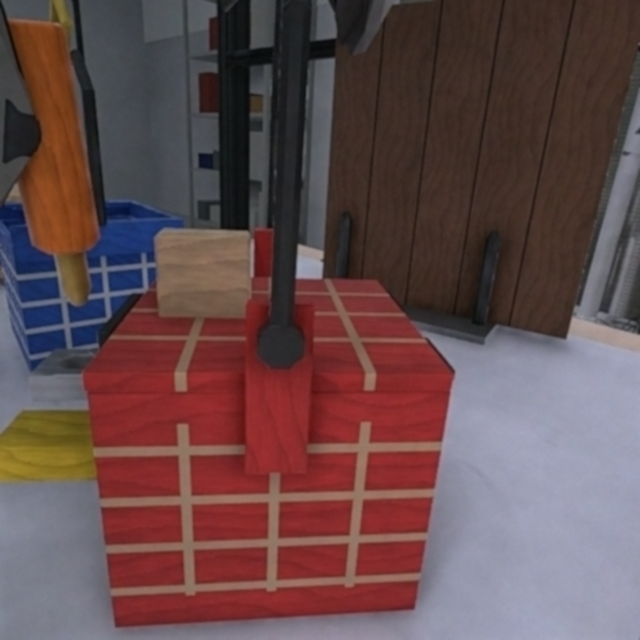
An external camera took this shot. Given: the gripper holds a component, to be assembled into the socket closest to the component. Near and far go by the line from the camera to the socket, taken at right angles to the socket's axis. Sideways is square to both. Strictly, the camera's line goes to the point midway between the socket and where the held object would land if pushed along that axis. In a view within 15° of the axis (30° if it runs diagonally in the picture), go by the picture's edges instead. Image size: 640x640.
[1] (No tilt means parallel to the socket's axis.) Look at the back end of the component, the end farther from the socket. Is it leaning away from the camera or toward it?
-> Toward it

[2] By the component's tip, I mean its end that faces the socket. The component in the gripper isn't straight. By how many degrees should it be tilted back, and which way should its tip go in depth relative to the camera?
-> 8°, tip toward the camera

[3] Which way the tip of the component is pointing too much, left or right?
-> It points too much to the right.

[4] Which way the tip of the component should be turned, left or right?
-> It should be turned to the left.

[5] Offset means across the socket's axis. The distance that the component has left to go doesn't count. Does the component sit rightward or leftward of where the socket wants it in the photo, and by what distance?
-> Rightward, 1.7 mm

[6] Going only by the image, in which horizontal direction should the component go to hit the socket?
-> Leftward
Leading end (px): (79, 303)
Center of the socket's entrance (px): (79, 361)
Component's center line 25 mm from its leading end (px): (59, 202)
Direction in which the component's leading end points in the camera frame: [-0.06, 0.87, 0.48]
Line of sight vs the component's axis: 64°
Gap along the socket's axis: 15.4 mm
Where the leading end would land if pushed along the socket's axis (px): (86, 360)
